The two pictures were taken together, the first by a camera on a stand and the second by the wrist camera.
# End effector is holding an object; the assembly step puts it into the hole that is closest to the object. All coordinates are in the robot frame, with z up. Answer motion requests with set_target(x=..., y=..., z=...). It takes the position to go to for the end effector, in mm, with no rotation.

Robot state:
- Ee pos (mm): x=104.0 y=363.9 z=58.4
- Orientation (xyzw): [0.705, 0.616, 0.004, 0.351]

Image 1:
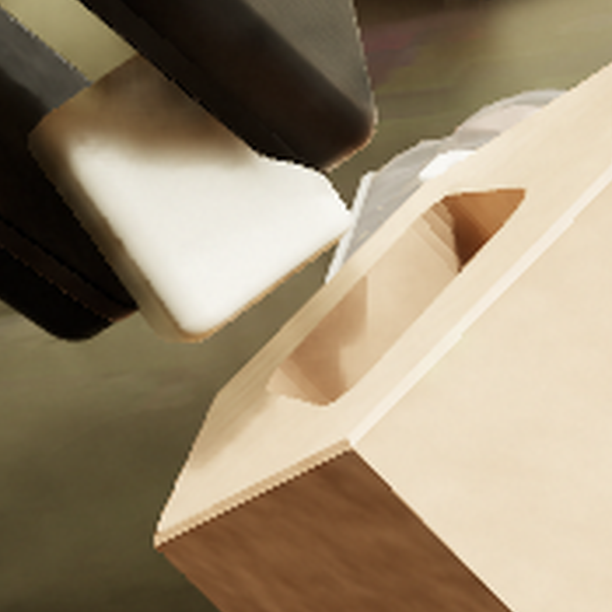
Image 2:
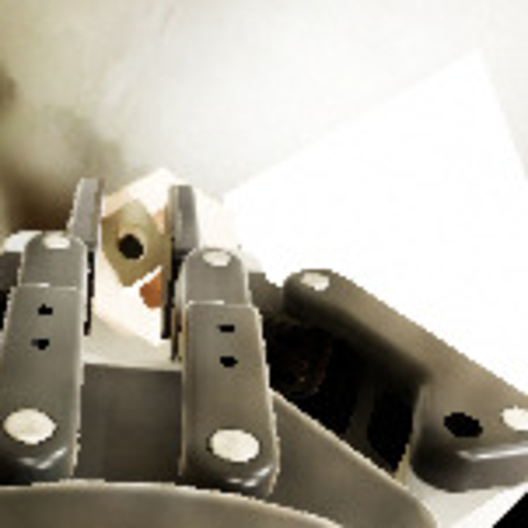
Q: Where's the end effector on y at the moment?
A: 363.9 mm

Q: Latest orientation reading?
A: [0.705, 0.616, 0.004, 0.351]
